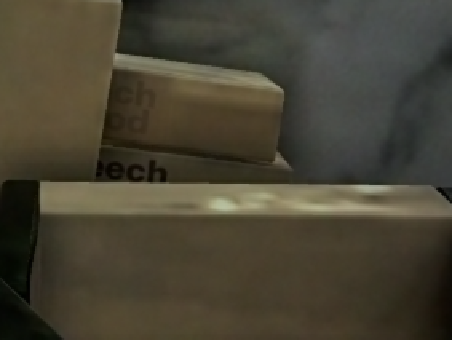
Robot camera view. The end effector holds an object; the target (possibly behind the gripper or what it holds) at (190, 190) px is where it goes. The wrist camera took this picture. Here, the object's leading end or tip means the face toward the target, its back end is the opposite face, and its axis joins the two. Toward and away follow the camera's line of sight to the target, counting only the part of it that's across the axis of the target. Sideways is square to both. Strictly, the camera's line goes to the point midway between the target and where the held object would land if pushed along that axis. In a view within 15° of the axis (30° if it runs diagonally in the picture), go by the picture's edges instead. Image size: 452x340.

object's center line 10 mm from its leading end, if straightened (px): (232, 267)

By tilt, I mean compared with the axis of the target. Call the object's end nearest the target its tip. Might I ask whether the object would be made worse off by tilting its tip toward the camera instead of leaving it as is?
Yes

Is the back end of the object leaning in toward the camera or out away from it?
away
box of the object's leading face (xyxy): [20, 180, 432, 312]

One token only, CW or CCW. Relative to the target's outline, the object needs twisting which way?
CW
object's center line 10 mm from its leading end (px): (234, 271)

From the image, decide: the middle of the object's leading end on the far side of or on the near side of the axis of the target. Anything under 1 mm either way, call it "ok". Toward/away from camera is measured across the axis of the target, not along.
far side

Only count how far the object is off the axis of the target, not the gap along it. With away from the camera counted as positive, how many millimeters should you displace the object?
-5.7 mm
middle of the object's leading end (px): (224, 247)
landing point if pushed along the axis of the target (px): (209, 211)
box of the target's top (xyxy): [86, 142, 295, 237]
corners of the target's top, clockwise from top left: (95, 142), (295, 168), (285, 237), (86, 211)
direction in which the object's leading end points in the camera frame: [-0.01, -0.17, 0.99]

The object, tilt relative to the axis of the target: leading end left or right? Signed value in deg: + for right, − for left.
-0.4
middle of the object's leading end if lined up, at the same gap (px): (202, 223)
